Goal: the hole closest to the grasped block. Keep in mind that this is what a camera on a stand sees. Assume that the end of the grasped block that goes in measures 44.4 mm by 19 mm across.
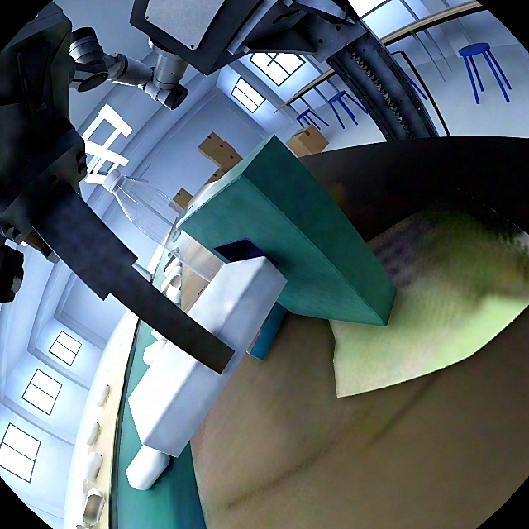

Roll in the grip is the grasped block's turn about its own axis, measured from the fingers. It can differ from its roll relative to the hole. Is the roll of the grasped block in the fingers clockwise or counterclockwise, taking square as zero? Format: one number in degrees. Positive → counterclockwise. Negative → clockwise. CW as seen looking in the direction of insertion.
0

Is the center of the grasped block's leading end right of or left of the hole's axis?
right

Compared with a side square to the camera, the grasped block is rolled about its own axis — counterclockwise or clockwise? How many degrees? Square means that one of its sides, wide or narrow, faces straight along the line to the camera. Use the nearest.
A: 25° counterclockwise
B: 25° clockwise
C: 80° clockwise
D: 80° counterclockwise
B

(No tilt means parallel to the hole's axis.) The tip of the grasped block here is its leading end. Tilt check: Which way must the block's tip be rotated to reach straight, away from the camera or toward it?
The tip must be rotated 7° toward the camera.

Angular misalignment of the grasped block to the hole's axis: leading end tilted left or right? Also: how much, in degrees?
right, 5°

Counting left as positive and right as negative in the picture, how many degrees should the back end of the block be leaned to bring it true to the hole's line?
-5°

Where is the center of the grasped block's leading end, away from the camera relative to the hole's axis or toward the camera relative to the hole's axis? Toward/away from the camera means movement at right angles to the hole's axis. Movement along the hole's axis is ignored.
toward

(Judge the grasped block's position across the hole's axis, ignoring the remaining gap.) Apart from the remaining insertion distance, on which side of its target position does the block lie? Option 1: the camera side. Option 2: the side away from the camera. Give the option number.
1
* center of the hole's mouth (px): [241, 255]
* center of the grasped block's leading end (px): [253, 270]
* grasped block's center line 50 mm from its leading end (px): [204, 343]
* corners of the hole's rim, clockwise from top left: [213, 248], [247, 238], [276, 263], [237, 266]
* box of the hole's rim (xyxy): [213, 238, 276, 266]
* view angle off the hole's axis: 70°
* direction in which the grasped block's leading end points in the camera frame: [0.49, -0.74, 0.47]
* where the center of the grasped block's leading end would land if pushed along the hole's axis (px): [259, 258]
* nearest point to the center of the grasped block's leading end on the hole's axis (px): [234, 265]
